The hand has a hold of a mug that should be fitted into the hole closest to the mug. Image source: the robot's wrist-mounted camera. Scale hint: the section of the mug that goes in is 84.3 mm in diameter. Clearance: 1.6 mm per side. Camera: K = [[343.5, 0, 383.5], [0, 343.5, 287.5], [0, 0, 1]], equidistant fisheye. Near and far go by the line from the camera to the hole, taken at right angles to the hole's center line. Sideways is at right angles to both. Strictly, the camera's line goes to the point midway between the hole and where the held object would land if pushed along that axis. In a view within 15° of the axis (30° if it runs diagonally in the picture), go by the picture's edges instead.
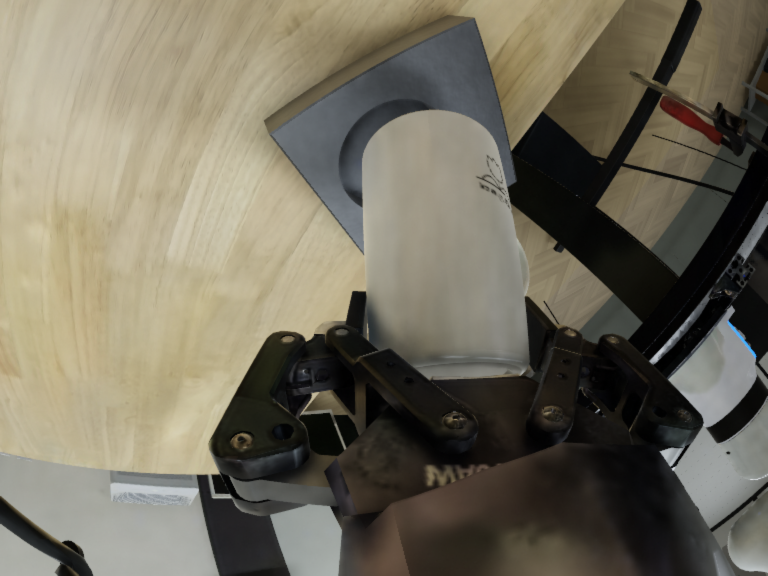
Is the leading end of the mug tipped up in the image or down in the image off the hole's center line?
up
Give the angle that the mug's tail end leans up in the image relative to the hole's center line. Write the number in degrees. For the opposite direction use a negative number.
-28
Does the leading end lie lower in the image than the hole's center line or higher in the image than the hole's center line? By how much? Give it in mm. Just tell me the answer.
10.6 mm higher
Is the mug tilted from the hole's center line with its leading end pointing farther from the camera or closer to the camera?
farther
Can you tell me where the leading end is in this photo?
(430, 165)
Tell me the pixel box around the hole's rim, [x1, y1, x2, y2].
[338, 98, 452, 212]
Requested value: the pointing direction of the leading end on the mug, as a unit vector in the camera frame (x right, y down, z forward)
[0.00, -0.89, 0.45]
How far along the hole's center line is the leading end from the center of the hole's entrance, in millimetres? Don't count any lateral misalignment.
33.4 mm
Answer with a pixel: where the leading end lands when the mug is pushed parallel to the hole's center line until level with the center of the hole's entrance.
(406, 146)
